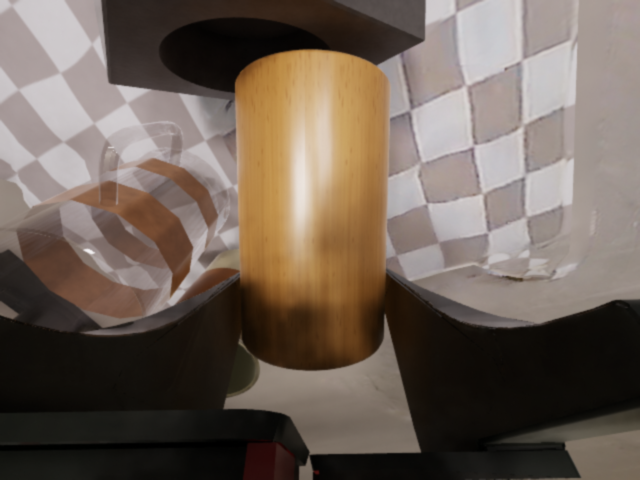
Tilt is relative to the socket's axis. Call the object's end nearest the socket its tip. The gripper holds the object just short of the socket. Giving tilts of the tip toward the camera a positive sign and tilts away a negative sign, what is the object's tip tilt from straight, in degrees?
-5°
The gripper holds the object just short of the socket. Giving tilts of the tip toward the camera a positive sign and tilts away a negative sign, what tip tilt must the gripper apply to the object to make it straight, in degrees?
+5°
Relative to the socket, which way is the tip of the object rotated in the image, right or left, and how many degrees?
Right, 4 degrees
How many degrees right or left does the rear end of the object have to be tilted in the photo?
4° right.
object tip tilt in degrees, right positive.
4
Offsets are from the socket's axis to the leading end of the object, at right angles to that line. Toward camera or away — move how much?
5.1 mm toward the camera.
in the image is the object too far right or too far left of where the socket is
too far right
